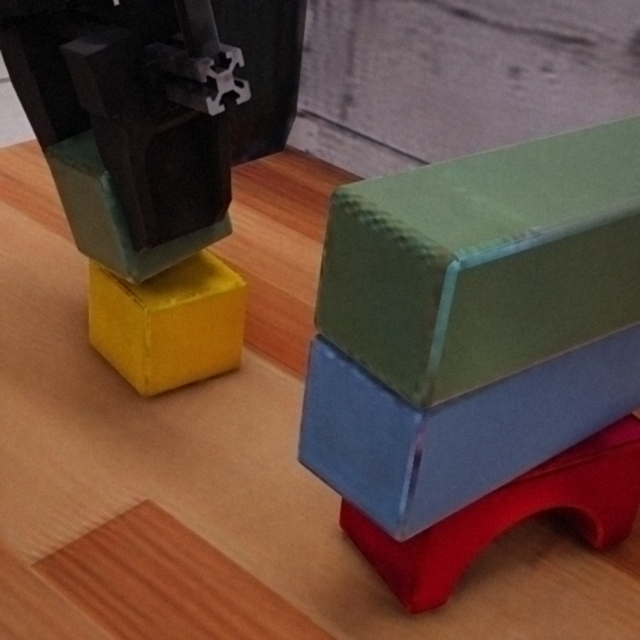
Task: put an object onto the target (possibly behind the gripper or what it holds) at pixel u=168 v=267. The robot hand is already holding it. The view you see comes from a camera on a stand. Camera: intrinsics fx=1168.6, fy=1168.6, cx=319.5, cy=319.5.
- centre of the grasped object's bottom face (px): x=156, y=244
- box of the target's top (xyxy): [86, 230, 250, 309]
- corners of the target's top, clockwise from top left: x=86, y=254, x=186, y=230, x=250, y=280, x=146, y=309
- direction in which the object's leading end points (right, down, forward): [0.18, 0.83, 0.52]
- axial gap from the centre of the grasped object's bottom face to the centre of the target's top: 6.3 mm
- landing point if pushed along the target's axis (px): x=155, y=266
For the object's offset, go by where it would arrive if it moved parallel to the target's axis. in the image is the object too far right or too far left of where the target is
too far left
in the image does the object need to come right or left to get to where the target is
right
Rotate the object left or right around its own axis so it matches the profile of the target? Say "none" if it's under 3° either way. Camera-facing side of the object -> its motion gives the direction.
none
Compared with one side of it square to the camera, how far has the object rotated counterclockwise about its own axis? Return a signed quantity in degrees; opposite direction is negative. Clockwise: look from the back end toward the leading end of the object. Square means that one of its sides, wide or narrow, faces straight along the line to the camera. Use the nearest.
24.9
